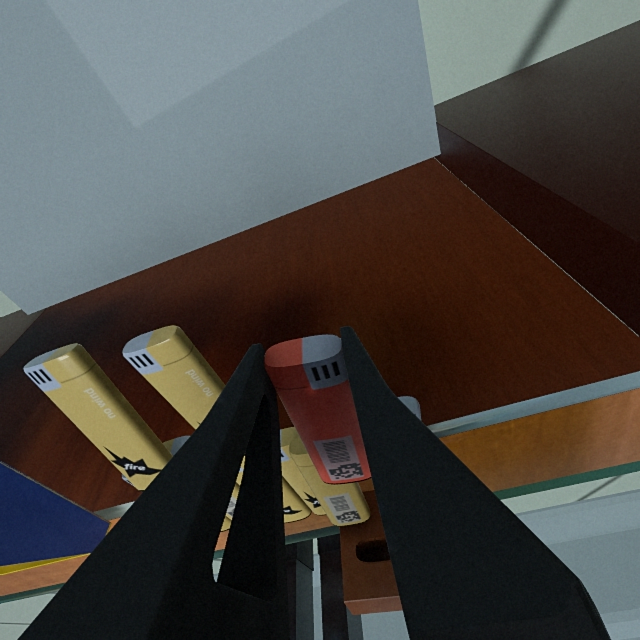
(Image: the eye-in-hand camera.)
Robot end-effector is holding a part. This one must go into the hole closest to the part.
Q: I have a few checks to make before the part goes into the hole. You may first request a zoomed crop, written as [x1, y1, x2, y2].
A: [180, 280, 540, 640]
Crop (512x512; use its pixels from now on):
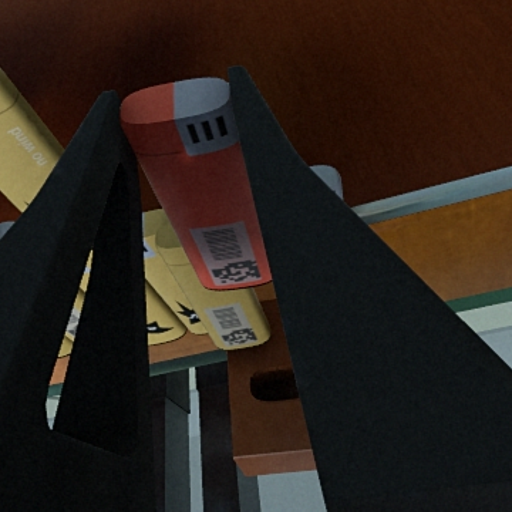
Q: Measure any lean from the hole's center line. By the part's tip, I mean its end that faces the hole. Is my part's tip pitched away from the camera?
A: Yes.
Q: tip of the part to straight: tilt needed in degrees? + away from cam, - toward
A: -4°
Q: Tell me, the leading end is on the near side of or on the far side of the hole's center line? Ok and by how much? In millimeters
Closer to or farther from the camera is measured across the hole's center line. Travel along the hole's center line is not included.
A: 3.6 mm to the far side
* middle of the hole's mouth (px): (281, 382)
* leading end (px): (239, 271)
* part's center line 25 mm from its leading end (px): (224, 232)
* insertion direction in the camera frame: [0.24, 0.76, 0.61]
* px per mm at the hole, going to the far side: 2.8
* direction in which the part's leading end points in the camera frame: [0.22, 0.72, 0.66]
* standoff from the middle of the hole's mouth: 82.9 mm
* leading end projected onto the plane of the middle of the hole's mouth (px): (278, 373)
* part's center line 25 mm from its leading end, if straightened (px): (222, 227)
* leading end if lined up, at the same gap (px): (242, 282)
